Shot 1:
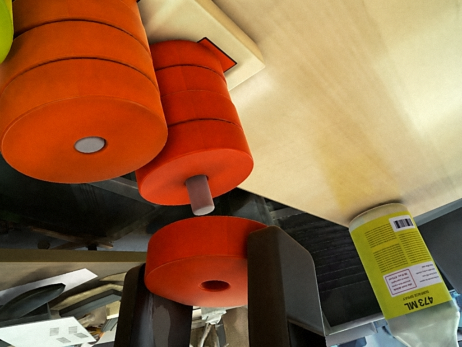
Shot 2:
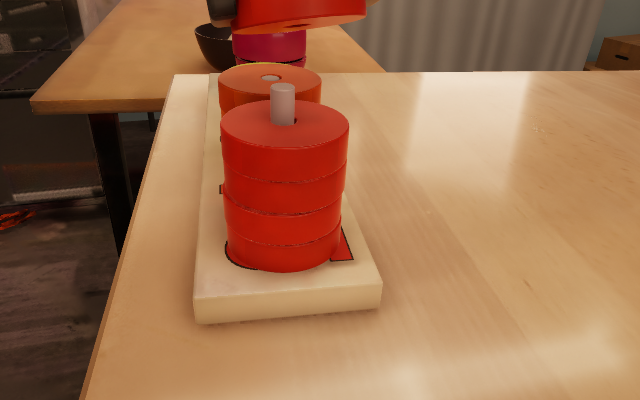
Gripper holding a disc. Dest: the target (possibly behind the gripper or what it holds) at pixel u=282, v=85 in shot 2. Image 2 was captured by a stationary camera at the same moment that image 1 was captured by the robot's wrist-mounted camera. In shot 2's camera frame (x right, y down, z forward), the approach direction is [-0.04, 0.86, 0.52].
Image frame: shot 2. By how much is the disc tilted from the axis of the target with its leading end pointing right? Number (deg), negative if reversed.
8
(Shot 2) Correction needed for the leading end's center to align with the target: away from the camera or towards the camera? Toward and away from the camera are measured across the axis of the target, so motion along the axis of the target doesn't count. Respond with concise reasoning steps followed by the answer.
Shot 2: leading end at [299, 25], target at [282, 85]
Shot 1: leading end at [217, 248], target at [203, 211]
Let g be the gap along the axis, d the offset away from shot 2's camera, and s the offset to the right in shot 2
s ≈ 4.5 mm
In shot 2 it looks 16.1 mm out along the axis: 0.95 g + 0.31 d - 0.01 s = 16.1
In shot 1 it looks 10.7 mm out along the axis: 0.94 g - 0.31 d - 0.15 s = 10.7
Solving: g = 14.6 mm, d = 7.5 mm
=> towards
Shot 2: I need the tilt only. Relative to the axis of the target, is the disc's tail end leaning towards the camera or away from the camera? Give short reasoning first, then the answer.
If it were straight, the disc would be seen about 79° from end-on
It's seen about 94° from end-on
Its tail end leans 94 - 79 = 15° away from the camera, so its leading end points towards the camera
=> away
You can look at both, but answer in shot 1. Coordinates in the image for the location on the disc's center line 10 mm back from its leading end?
[216, 284]
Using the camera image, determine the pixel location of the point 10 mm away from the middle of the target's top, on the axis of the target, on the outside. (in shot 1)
[212, 242]
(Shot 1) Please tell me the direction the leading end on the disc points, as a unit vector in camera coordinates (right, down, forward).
[-0.01, -0.82, 0.58]
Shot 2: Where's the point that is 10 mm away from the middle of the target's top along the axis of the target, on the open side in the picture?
[282, 48]
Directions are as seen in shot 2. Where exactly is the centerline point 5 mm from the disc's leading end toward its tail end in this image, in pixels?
[297, 6]
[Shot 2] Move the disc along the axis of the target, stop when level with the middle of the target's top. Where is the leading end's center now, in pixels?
[298, 78]
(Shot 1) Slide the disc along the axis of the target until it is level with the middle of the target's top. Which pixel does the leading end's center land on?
[204, 200]
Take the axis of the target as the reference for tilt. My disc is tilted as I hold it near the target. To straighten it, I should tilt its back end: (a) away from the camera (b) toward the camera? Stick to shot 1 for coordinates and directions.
a
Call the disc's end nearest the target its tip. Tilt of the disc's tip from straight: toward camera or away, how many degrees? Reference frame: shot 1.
Away, 11°
